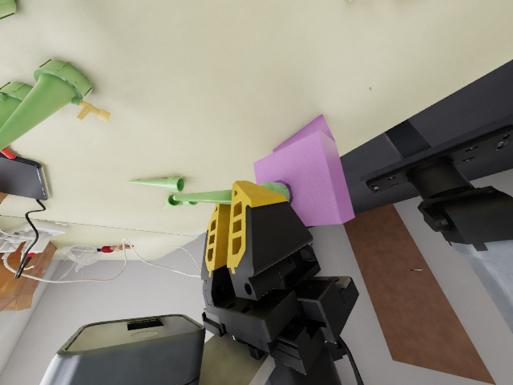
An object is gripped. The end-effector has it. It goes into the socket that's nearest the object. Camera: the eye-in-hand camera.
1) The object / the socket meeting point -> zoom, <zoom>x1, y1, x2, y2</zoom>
<zoom>160, 110, 330, 280</zoom>
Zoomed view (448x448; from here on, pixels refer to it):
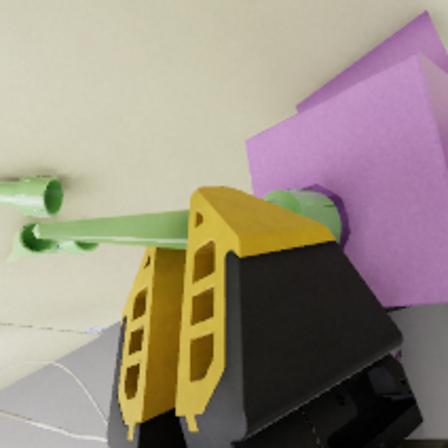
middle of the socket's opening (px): (312, 226)
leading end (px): (312, 227)
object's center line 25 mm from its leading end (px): (268, 228)
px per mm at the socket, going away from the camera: 1.9
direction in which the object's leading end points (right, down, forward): [0.77, 0.01, 0.64]
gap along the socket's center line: 3.8 mm
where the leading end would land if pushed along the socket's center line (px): (317, 227)

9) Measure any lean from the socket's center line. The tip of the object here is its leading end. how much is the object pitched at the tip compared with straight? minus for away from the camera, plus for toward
+6°

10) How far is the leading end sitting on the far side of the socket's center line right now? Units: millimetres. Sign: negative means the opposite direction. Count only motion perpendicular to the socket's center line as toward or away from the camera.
-2.8

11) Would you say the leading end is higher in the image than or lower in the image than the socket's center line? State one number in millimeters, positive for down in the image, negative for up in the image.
0.4
